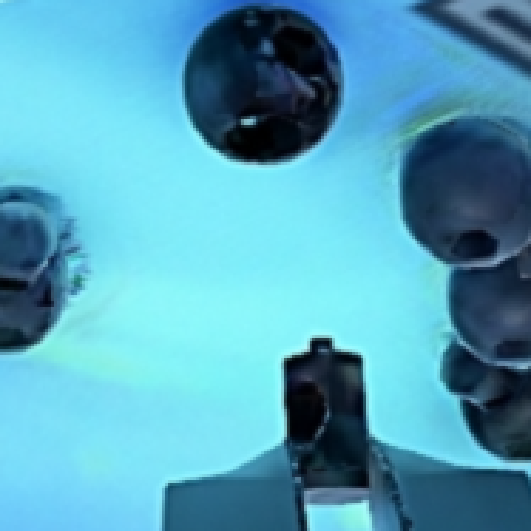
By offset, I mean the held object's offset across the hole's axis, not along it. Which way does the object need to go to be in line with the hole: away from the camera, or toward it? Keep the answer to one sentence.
It needs to go away from the camera.
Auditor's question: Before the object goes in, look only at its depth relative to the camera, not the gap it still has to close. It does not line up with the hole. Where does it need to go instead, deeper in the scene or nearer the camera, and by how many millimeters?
Deeper in the scene, 3.7 mm
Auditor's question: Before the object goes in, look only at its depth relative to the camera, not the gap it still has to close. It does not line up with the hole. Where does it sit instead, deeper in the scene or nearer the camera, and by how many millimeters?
Nearer the camera, 3.7 mm
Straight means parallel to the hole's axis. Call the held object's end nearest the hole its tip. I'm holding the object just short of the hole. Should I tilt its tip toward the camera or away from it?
Away from the camera.
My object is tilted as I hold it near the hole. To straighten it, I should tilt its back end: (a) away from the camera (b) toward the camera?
b
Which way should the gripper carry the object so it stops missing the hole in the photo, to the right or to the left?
It should carry it to the left.
